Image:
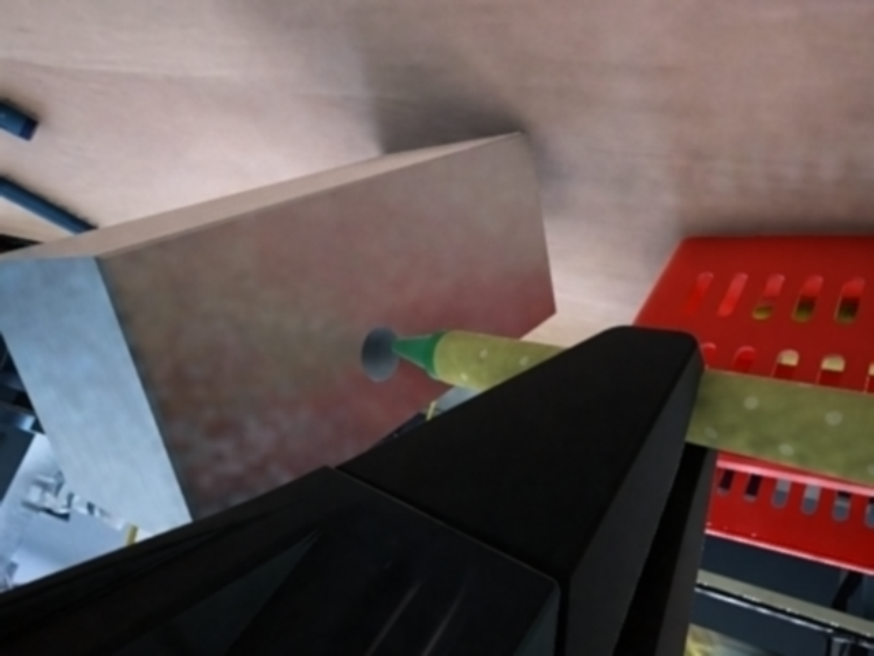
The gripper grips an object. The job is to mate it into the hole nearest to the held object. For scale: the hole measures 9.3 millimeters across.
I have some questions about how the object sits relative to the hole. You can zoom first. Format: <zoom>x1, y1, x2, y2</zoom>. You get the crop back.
<zoom>270, 190, 540, 460</zoom>
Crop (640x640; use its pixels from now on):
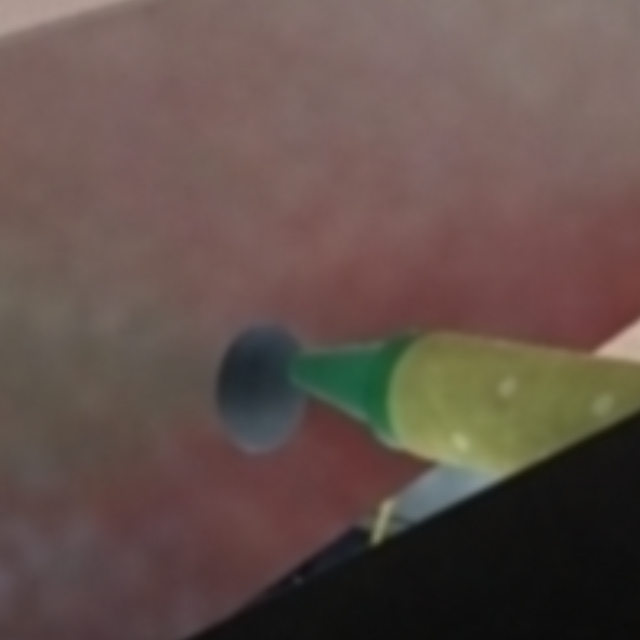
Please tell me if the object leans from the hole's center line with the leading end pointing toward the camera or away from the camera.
away
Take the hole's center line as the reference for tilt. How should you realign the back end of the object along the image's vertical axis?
Tilt it up
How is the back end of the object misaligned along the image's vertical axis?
Tilted down
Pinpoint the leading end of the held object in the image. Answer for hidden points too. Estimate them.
(297, 367)
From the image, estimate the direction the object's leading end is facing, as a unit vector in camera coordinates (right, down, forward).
[-0.67, -0.10, 0.74]
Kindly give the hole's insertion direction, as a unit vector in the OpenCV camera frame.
[-0.77, -0.05, 0.64]
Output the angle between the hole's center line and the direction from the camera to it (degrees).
46°
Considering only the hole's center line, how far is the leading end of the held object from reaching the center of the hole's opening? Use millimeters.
3.0 mm
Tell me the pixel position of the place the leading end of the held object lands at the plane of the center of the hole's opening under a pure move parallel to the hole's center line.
(266, 364)
